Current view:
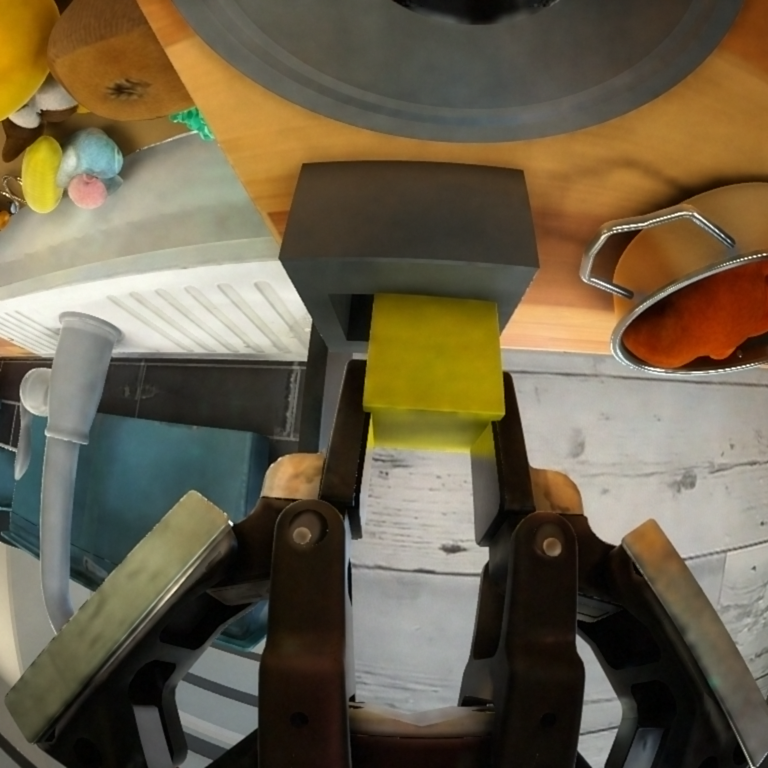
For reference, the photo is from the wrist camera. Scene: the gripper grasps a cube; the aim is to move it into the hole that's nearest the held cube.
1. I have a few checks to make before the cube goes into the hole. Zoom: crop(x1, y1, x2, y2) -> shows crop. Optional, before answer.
crop(160, 200, 580, 620)
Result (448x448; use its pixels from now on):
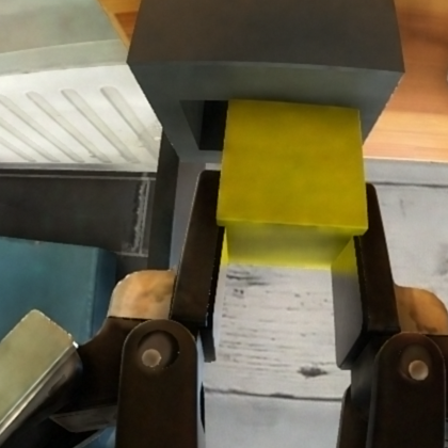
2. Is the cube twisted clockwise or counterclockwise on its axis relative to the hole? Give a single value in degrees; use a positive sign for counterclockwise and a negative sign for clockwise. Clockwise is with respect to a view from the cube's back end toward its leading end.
-3
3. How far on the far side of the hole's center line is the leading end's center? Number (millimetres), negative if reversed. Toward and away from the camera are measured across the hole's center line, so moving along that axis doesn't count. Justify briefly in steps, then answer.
Leading end at [288, 139], hole at [249, 130]
Gap along the axis ≈ 3.3 mm
Pushed straight in, it lands at [288, 127]
Its miss has a component of 5.0 px toward the camera
Scale that way ≈ 1.61 px/mm
Offset = 5.0 / 1.61 = 3.1 mm
=> -3.1
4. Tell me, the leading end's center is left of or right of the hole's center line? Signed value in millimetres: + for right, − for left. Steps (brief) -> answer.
Leading end at [288, 139], hole at [249, 130]
Gap along the axis ≈ 3.3 mm
Pushed straight in, it lands at [288, 127]
Its miss has a component of 38.5 px right
Scale that way ≈ 3.93 px/mm
Offset = 38.5 / 3.93 = 9.8 mm
=> +9.8
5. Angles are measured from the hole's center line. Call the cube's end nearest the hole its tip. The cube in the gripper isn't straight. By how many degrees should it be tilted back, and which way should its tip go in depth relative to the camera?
10°, tip toward the camera
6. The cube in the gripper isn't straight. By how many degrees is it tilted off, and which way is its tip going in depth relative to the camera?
10°, tip away from the camera
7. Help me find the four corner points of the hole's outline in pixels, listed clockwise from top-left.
[178, 99], [317, 104], [304, 154], [199, 150]
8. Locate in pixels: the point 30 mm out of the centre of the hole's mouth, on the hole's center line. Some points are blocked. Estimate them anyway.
[242, 246]
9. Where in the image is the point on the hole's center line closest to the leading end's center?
[249, 141]
